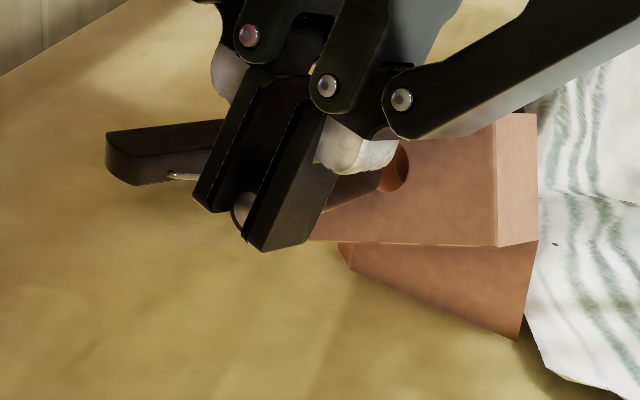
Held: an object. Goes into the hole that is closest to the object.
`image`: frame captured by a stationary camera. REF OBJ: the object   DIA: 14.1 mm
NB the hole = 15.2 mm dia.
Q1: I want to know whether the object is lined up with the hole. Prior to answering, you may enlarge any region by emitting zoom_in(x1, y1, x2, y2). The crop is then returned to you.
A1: zoom_in(290, 80, 430, 220)
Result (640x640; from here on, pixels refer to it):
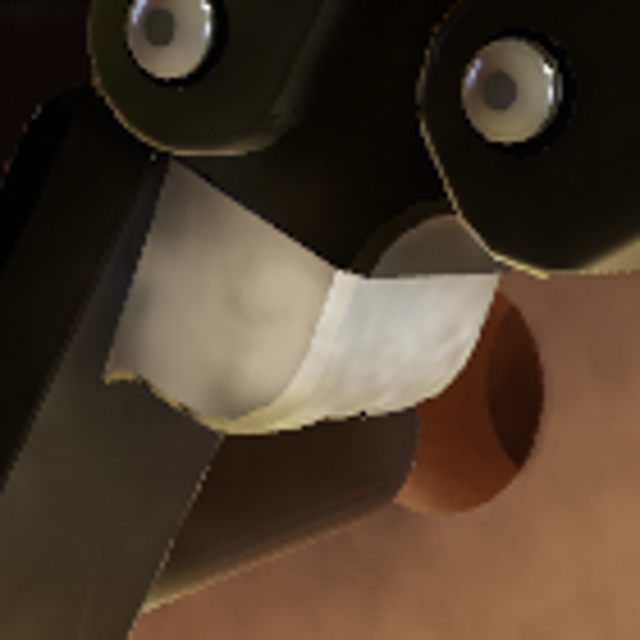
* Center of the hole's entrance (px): x=438, y=390
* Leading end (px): x=339, y=407
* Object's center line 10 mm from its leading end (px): x=247, y=441
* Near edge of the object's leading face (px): x=430, y=403
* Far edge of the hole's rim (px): x=335, y=395
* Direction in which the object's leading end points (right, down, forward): [0.59, -0.23, 0.77]
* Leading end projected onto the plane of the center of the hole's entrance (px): x=347, y=407
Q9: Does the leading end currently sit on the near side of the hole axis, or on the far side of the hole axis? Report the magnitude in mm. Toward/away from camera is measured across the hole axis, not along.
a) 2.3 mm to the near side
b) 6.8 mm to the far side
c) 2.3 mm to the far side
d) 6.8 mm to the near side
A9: b
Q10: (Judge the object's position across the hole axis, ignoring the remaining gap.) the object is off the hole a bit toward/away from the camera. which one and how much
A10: away, 6.8 mm
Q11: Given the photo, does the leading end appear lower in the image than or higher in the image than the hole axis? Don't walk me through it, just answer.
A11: Lower
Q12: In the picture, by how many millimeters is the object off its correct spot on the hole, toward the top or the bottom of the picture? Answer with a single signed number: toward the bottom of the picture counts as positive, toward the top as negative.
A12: +0.8 mm
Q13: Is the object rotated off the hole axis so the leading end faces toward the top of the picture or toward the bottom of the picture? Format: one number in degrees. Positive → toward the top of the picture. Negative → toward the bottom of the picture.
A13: 10
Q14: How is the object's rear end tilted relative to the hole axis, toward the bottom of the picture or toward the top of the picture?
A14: Down
